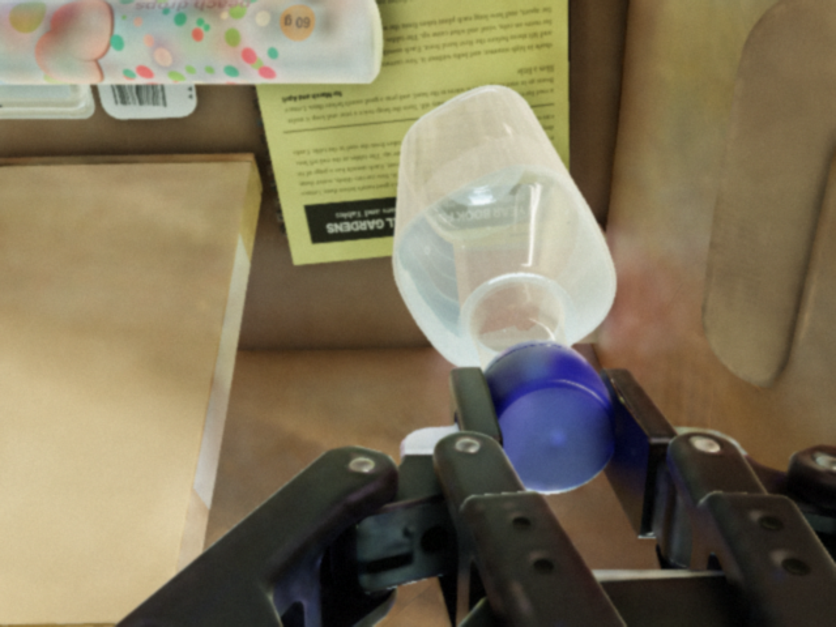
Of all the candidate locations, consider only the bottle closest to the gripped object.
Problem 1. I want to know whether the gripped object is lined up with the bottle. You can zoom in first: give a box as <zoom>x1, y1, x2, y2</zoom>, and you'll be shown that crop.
<zoom>400, 290, 630, 520</zoom>
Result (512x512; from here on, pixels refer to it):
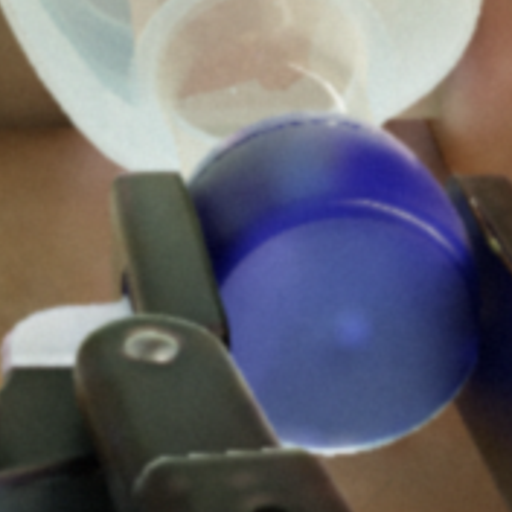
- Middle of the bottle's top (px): (281, 162)
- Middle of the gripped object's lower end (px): (302, 228)
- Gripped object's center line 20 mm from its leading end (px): (335, 326)
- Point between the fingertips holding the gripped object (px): (304, 251)
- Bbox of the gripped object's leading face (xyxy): [170, 107, 434, 342]
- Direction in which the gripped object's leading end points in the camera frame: [-0.01, -0.37, 0.93]
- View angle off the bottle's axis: 34°
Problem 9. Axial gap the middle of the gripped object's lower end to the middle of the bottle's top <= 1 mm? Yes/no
No
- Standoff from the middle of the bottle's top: 0.0134 m
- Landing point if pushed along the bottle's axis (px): (285, 160)
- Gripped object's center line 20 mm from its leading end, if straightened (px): (331, 347)
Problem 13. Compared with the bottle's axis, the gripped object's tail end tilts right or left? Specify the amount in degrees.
Right, 2°
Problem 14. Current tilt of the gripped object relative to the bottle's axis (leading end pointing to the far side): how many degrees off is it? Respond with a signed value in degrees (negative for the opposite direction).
7
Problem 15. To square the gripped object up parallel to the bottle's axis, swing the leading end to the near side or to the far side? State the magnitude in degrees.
Near side, 7°
